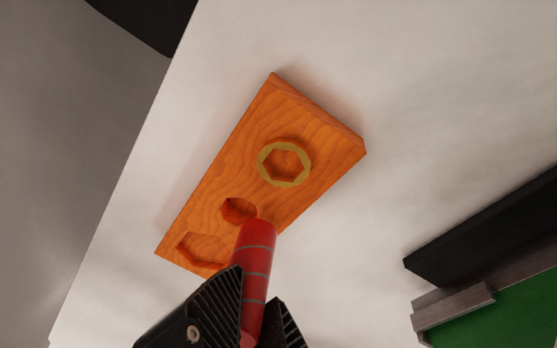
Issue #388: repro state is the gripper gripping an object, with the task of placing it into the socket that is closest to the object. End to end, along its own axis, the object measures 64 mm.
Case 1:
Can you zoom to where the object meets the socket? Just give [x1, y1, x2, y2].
[160, 160, 330, 330]
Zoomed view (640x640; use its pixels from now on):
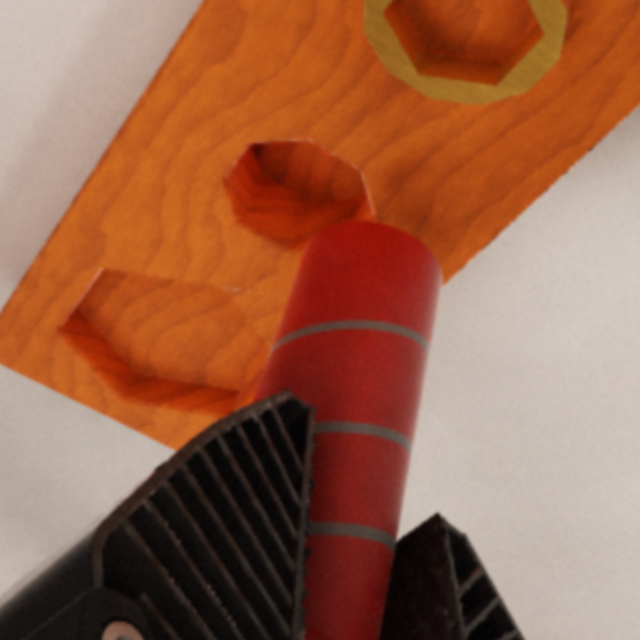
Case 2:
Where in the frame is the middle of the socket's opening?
(297, 199)
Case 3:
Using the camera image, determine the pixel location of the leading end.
(372, 268)
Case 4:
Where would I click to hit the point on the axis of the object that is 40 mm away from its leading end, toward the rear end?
(316, 486)
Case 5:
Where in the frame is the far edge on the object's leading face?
(357, 311)
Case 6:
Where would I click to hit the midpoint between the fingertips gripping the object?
(309, 518)
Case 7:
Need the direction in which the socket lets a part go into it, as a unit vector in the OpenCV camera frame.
[0.13, -0.57, 0.81]
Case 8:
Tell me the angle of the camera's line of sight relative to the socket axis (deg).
46°
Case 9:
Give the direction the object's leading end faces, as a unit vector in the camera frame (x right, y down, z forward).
[0.13, -0.58, 0.81]
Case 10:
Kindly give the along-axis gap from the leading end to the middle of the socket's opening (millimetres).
14 mm
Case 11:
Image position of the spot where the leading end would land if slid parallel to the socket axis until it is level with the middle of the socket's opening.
(387, 210)
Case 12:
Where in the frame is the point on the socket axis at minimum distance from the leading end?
(276, 256)
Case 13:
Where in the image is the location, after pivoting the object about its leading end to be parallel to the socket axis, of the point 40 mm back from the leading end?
(316, 484)
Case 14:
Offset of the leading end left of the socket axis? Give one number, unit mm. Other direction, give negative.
-16
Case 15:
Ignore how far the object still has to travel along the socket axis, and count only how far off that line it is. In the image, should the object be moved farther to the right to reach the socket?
No
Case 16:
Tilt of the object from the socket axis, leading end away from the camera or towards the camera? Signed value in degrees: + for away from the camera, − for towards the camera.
-1
